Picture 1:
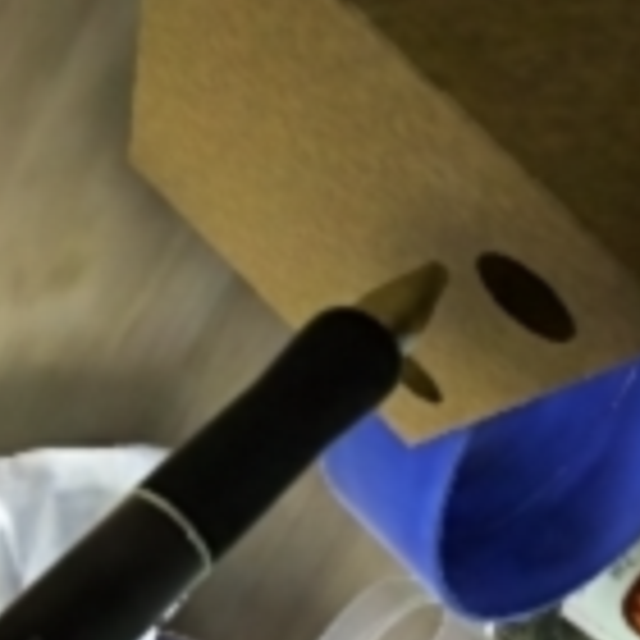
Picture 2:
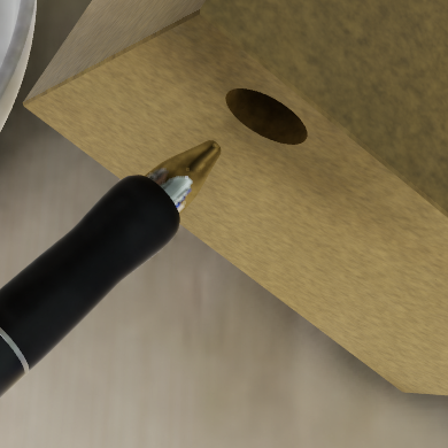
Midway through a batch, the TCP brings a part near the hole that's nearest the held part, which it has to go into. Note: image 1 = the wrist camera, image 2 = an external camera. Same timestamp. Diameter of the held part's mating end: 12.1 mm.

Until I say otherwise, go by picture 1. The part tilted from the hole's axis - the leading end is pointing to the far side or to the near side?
far side
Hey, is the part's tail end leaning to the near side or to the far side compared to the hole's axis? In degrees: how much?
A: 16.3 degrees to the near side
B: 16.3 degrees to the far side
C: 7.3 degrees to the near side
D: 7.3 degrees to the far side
A
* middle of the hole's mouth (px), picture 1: (524, 297)
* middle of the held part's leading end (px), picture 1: (440, 270)
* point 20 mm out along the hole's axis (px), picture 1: (400, 414)
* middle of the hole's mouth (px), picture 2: (266, 117)
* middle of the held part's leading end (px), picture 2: (215, 146)
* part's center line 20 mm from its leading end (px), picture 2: (128, 225)
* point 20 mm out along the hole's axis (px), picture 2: (205, 223)
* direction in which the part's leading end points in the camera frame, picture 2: [0.67, -0.58, 0.45]
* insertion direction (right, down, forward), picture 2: [0.48, -0.78, 0.39]
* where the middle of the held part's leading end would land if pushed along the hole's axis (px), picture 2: (230, 120)
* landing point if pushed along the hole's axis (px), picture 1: (472, 240)
